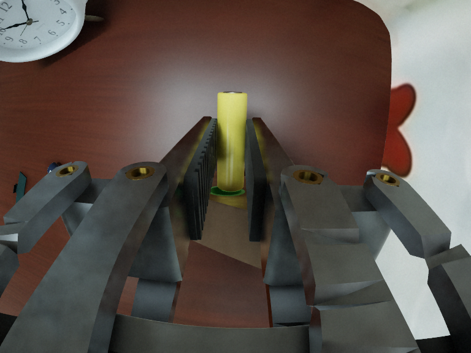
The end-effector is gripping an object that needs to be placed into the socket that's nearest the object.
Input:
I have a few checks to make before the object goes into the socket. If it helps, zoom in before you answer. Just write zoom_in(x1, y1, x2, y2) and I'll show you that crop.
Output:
zoom_in(150, 90, 280, 220)
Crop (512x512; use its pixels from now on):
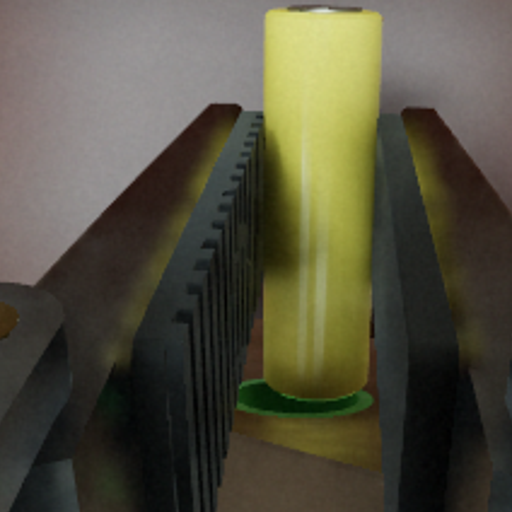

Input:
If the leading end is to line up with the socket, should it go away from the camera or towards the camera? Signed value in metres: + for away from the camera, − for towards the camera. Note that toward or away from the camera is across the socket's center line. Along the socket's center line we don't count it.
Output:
0.0021

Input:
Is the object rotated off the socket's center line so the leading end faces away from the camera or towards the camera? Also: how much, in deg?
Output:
Away, 13°

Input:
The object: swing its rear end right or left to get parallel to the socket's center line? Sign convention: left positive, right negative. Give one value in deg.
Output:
-1

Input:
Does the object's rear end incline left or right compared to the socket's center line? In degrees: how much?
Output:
Left, 1°

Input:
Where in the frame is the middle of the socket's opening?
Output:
(295, 396)

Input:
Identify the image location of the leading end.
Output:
(315, 388)

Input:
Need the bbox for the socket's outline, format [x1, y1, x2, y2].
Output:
[232, 380, 358, 413]

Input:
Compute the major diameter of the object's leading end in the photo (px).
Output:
95 px

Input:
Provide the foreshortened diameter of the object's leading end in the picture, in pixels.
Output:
43 px

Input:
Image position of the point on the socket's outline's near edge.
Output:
(294, 413)

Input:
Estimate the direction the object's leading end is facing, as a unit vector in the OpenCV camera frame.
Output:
[-0.03, 0.91, 0.40]

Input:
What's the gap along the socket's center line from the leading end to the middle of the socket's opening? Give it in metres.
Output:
0.0017 m

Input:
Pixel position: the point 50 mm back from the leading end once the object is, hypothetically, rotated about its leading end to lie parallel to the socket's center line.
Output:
(331, 14)

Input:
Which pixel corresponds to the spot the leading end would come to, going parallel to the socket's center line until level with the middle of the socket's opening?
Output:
(315, 400)
